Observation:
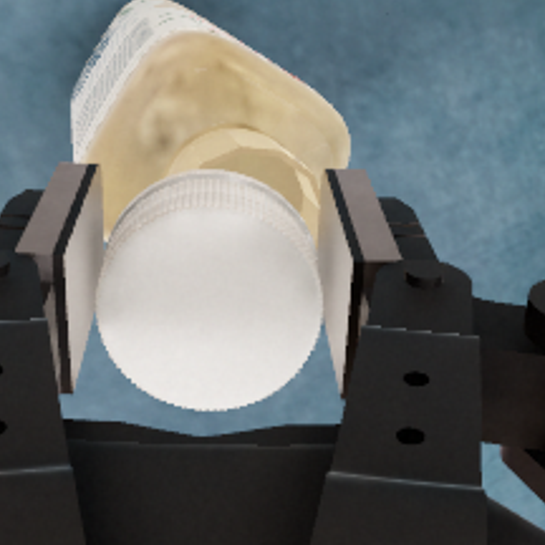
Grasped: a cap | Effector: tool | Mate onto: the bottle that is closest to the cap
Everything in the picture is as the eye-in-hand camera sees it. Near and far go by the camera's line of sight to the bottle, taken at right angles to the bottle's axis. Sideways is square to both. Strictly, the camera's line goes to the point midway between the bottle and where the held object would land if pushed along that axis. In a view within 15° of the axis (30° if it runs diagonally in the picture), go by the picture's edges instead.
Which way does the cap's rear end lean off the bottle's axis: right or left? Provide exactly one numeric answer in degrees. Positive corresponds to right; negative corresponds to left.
-8.2

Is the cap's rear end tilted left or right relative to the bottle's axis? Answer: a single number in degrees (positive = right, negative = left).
-8.2

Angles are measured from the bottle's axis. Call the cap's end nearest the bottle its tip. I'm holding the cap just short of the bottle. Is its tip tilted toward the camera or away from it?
Away from the camera.

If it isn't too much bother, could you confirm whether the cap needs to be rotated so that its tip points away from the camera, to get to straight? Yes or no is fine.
No

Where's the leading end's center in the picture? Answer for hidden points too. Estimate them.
(210,272)

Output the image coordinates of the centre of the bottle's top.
(250,223)

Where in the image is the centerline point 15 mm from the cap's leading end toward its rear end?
(209,304)

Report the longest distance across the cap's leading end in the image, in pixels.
215 px

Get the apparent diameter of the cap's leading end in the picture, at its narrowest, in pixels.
198 px

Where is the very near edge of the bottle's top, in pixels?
(213,155)

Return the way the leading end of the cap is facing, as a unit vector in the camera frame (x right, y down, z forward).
[-0.05, -0.12, 0.99]

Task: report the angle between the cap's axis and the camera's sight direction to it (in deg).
20.1°

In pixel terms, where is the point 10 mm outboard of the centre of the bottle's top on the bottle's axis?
(260,238)

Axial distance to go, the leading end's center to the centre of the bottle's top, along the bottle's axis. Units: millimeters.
23.9 mm

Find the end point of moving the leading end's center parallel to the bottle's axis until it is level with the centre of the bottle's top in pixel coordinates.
(191,231)
